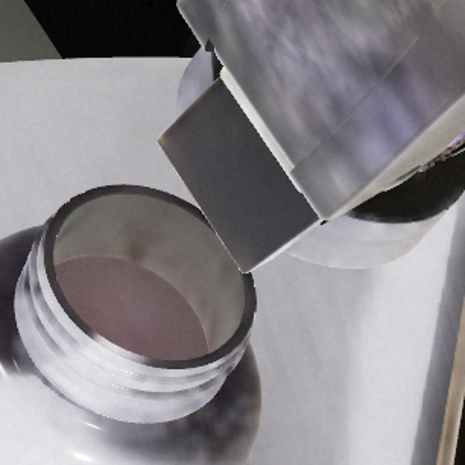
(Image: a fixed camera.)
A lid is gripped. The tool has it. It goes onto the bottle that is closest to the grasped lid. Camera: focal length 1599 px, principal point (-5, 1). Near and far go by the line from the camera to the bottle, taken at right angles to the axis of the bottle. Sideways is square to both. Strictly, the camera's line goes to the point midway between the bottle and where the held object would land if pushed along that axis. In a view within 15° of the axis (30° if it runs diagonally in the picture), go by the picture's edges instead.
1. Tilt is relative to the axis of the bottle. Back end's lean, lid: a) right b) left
a
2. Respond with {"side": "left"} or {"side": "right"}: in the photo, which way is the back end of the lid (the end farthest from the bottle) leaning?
{"side": "right"}
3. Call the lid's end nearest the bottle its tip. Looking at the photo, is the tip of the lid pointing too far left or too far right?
It's pointing too far left.
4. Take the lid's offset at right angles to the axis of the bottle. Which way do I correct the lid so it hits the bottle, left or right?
left
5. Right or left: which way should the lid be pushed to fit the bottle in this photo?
It should be pushed to the left.
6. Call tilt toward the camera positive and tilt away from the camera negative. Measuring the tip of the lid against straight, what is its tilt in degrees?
-3°
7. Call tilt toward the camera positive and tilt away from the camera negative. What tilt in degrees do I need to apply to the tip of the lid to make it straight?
+3°
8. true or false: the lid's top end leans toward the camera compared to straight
true
